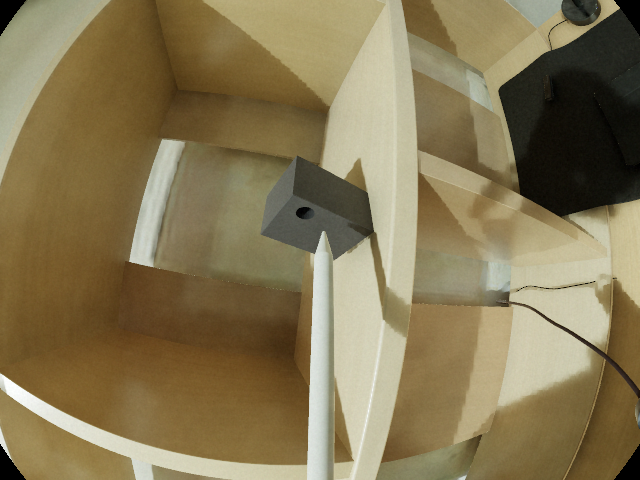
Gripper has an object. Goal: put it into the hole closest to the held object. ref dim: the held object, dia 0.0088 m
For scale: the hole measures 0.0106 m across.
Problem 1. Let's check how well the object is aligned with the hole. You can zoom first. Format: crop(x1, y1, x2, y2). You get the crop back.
crop(270, 190, 370, 290)
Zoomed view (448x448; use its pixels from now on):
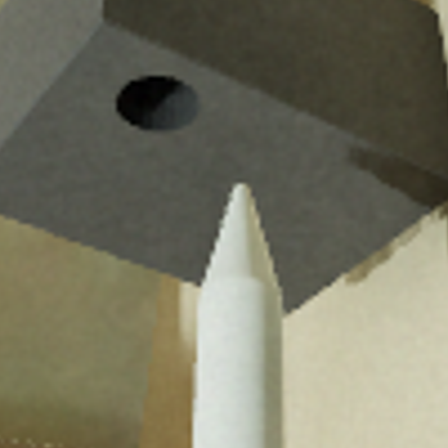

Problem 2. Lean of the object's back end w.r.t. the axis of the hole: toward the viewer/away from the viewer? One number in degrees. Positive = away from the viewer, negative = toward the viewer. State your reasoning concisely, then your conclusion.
Leading end at (241,187)
20 mm back along its center line: (240,325)
If it were straight, that would be at (242,337)
The difference has a component of 11.1 px toward the viewer
At about 4.75 px/mm, that's 11.1 / 4.75 = 2.3 mm
Its back end leans asin(2.3 / 20) = 7° that way, so its leading end points away from the viewer
Answer: -7

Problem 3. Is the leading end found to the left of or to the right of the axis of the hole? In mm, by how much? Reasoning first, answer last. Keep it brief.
Leading end at (241,187), hole at (158,104)
Gap along the axis ≈ 13.9 mm
Pushed straight in, it lands at (241,96)
Its miss has a component of 82.5 px to the right
Scale that way ≈ 8.1 px/mm
Offset = 82.5 / 8.1 = 10.2 mm
Answer: Right, 10.2 mm

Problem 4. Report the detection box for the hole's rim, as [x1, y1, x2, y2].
[115, 75, 201, 132]

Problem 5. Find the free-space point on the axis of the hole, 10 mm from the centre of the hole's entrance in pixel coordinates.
(155,168)

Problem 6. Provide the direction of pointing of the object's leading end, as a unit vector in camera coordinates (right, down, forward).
[0.02, -0.74, 0.67]

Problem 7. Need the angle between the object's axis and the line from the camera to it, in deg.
46°
